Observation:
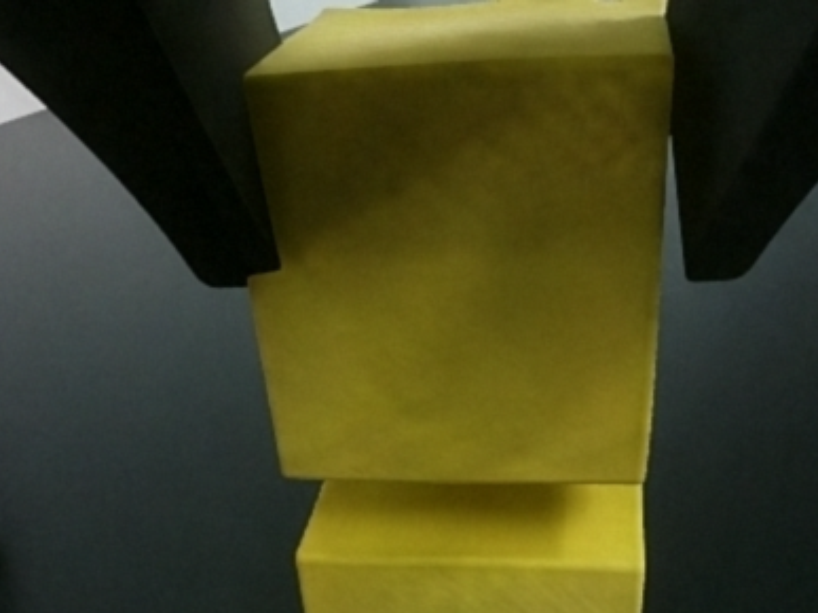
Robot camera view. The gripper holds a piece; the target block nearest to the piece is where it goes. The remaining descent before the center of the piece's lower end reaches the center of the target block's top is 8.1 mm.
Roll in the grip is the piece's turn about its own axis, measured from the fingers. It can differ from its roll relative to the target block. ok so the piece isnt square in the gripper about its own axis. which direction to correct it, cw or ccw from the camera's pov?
ccw

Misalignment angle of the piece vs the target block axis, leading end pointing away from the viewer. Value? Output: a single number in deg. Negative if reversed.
0

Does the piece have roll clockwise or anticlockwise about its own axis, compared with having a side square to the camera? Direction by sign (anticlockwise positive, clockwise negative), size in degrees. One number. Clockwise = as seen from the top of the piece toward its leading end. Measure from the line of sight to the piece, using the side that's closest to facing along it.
-7

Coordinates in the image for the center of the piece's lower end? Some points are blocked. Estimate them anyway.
(478, 401)

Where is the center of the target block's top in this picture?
(479, 468)

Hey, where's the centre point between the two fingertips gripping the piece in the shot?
(459, 165)

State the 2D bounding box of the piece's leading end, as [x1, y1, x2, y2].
[278, 334, 649, 490]

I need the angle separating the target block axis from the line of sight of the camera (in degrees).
60 degrees

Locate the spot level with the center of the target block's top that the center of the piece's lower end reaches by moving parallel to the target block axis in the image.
(480, 469)

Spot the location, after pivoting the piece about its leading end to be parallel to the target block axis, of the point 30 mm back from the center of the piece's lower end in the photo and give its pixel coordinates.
(467, 84)
